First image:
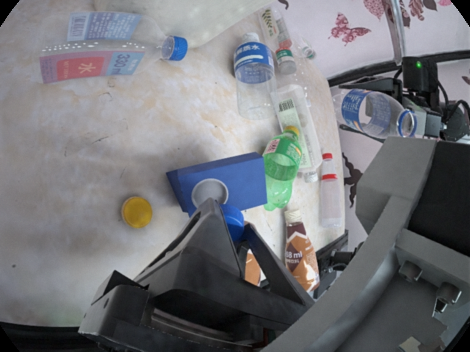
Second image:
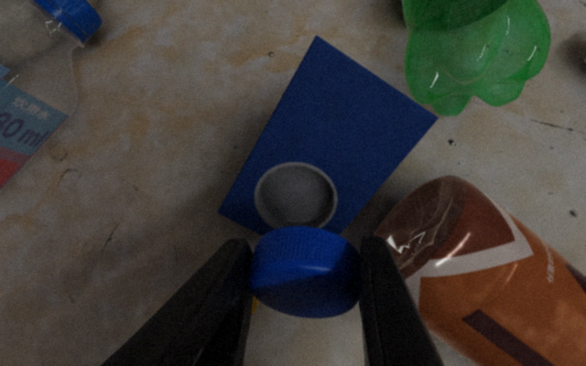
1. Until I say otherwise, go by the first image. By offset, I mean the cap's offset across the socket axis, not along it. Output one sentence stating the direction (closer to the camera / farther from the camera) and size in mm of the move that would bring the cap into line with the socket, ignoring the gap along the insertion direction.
Move it 4.2 mm closer to the camera.
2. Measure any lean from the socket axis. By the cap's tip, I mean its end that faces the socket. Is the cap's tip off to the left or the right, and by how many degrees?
The right, 17°
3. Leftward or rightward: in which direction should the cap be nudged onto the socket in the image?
Leftward
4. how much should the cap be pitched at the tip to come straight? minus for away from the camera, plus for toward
-3°
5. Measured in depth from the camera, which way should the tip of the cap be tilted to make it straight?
Away from the camera
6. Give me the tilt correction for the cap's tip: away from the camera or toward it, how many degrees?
Away from the camera, 3°
